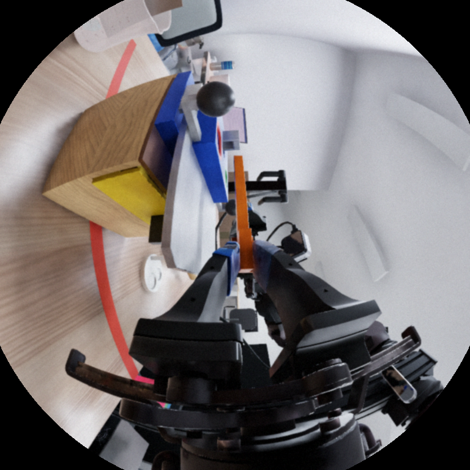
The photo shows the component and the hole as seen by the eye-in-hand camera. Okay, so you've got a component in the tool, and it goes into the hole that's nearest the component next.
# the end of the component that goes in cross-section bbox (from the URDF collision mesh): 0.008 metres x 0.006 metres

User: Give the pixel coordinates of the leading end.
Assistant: (238, 157)
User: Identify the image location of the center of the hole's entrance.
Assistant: (227, 145)
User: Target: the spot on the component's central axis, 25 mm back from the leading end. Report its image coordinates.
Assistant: (239, 178)
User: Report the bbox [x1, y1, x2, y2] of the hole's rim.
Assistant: [221, 141, 233, 149]
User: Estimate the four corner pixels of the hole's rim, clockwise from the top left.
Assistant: (221, 142), (232, 141), (233, 148), (222, 149)
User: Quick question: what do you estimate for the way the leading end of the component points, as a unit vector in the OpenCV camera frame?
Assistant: [-0.03, -0.95, 0.31]
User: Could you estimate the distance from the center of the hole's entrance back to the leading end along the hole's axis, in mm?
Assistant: 16.4 mm
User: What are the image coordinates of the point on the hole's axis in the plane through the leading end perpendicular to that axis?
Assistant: (227, 157)
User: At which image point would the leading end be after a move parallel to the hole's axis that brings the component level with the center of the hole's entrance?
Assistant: (237, 144)
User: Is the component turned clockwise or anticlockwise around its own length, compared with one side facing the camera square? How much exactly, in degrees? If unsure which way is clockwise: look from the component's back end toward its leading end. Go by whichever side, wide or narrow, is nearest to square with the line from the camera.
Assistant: Unclear from this view: probably between 24° clockwise and 19° anticlockwise. I'd look again from closer, or from another side.
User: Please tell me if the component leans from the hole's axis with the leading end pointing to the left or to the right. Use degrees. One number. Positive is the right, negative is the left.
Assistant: 0
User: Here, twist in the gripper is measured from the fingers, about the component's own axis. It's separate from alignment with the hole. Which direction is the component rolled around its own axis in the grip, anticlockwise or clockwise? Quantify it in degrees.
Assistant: Can't tell exactly from this view: somewhere between 32° clockwise and 11° anticlockwise. A closer look or another angle would help.
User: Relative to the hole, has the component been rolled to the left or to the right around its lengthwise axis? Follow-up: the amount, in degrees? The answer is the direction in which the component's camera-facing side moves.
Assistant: Can't tell exactly from this view: probably between 25° left and 18° right. A closer look or another angle would help.
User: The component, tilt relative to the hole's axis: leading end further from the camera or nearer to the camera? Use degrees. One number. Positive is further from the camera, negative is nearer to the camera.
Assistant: 2
